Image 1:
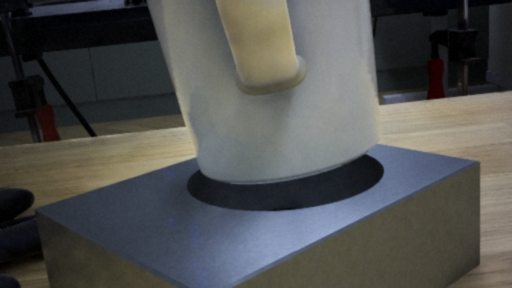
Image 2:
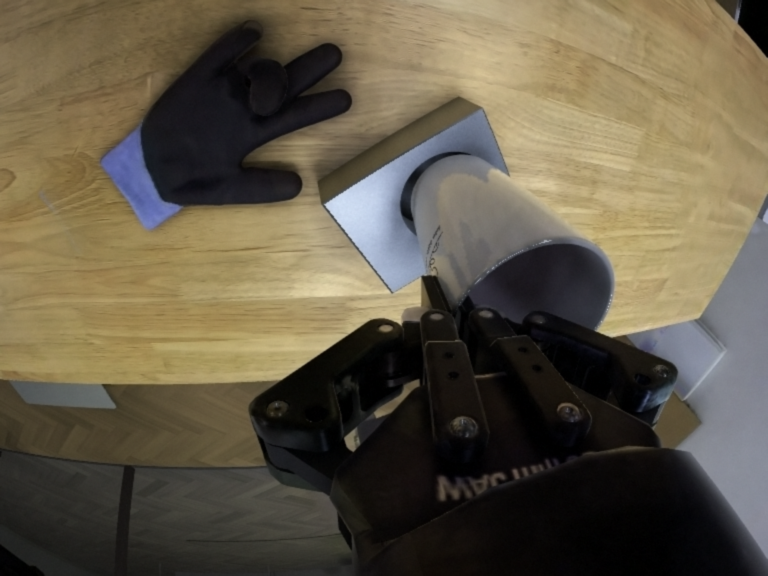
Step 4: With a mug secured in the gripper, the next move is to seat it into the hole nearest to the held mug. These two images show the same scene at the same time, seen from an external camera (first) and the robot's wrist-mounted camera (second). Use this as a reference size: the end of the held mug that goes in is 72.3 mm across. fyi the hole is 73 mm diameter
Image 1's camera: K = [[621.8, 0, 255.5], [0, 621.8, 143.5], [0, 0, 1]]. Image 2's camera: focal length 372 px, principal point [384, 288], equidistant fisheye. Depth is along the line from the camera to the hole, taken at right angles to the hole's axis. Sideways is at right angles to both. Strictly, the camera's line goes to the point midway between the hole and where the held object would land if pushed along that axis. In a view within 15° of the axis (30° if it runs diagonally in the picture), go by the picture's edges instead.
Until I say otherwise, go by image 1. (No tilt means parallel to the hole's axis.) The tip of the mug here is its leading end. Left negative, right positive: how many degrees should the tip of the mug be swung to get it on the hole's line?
-6°

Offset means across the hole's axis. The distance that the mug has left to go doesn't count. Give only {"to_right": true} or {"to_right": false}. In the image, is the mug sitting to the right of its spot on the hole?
{"to_right": true}

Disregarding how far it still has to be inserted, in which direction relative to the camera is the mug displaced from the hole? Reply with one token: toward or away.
away

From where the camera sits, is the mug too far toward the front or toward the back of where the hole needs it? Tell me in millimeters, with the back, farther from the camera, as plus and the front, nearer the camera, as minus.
+3.5 mm

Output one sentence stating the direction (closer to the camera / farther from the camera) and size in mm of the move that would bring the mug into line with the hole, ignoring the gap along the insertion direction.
Move it 3.5 mm closer to the camera.
